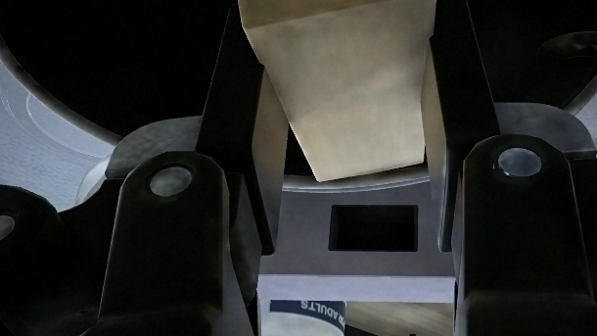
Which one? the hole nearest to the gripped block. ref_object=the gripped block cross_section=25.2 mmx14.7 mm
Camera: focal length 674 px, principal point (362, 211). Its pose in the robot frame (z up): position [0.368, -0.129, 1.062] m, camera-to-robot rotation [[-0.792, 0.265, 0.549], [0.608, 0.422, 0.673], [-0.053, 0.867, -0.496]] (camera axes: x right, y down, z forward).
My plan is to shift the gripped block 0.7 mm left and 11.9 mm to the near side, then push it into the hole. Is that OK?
No. That move goes the wrong way. Swing the gripped block's tail end 17 degrees to the far side, pivoting on its leading end. Roll it 13 degrees clockwise, as seen from its tail end. Shift the gripped block 0.7 mm left and 11.9 mm to the far side. Then push it straight in.

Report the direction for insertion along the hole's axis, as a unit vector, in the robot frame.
[0.54, 0.84, 0.00]

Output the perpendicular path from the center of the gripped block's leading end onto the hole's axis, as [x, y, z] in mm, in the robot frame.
[2.1, -1.4, -11.6]

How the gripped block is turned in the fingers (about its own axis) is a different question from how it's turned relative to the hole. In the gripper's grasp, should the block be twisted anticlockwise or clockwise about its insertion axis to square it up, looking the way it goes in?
Clockwise

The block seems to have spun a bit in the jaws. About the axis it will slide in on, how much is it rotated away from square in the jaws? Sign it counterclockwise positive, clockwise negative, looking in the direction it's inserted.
9°

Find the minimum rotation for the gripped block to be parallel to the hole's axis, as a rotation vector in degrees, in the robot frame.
[14, -9, 1]
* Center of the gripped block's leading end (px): (365, 144)
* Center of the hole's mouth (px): (373, 227)
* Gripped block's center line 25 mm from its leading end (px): (357, 105)
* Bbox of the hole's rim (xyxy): [331, 206, 414, 249]
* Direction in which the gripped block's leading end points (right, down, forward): [0.07, 0.22, 0.97]
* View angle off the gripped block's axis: 19 degrees
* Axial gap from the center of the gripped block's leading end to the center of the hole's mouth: 62.4 mm
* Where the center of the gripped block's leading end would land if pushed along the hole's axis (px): (380, 260)
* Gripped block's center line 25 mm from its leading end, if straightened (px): (356, 73)
